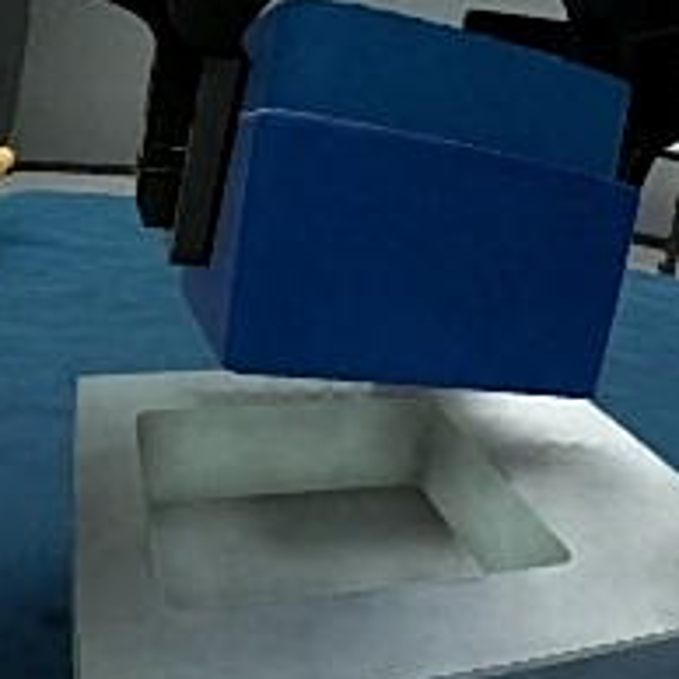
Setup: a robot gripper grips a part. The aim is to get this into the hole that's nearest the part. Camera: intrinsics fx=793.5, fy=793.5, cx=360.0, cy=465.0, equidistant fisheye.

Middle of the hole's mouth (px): [328, 477]
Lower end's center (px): [366, 336]
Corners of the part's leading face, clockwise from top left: [178, 289], [448, 315], [601, 402], [224, 374]
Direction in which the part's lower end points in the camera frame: [-0.16, 0.92, 0.36]
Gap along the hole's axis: 22 mm
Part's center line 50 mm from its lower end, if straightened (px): [393, 70]
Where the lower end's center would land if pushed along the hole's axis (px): [356, 438]

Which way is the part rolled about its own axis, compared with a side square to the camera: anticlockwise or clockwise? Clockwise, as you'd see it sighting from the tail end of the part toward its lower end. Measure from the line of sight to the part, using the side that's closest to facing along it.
Anticlockwise

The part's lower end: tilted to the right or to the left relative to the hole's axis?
Left

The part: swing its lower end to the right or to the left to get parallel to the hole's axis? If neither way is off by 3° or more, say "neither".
Right

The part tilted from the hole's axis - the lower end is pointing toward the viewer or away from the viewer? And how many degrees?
Toward, 7°

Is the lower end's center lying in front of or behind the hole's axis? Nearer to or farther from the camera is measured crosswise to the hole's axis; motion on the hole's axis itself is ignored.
Behind

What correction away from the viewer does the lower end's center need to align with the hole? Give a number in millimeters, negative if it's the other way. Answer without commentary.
-17
